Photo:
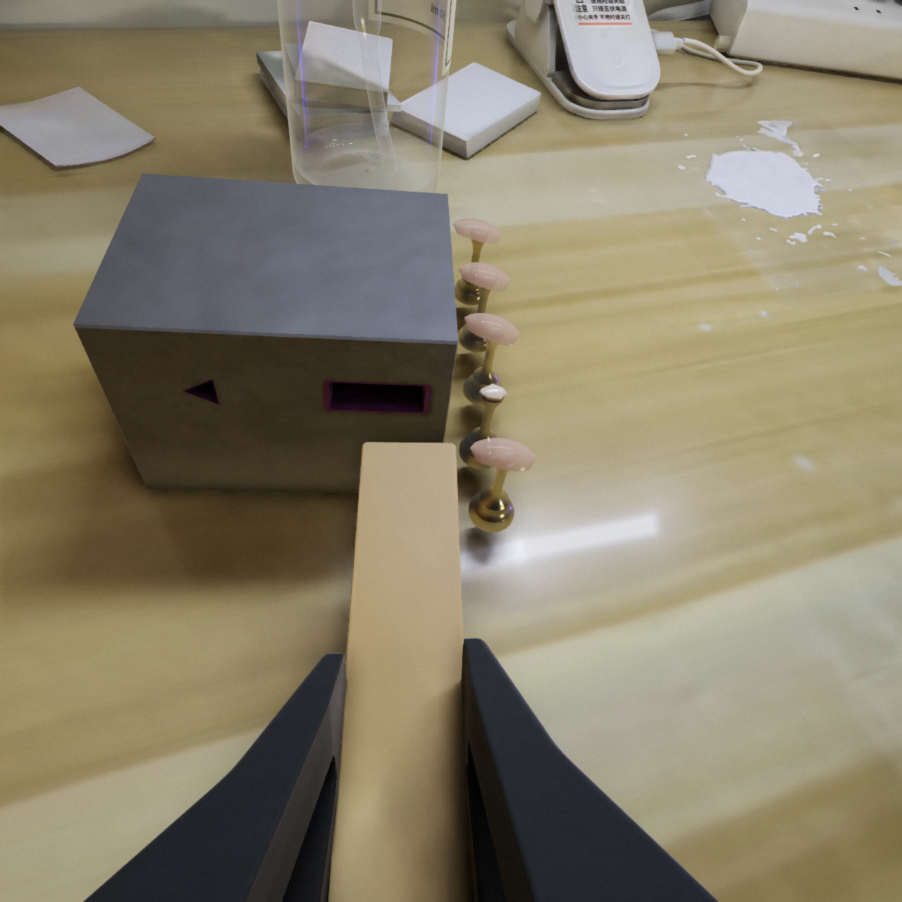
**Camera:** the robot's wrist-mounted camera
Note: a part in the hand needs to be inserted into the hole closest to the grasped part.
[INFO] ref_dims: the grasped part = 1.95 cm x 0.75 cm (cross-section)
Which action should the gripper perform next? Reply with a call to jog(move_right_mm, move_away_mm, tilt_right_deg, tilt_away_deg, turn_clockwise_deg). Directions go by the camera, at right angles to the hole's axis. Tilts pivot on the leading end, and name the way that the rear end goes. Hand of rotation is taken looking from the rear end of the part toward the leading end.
jog(-7.0, -4.0, 1, 1, 3)
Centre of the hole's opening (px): (377,397)
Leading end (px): (409,452)
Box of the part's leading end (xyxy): [362, 440, 456, 463]
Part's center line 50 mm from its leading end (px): (404,688)
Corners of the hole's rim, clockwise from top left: (328,382), (426,386), (423,412), (330,409)
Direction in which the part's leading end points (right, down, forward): [-0.02, -0.78, 0.63]
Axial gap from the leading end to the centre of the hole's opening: 12 mm
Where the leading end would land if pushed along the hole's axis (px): (409,410)
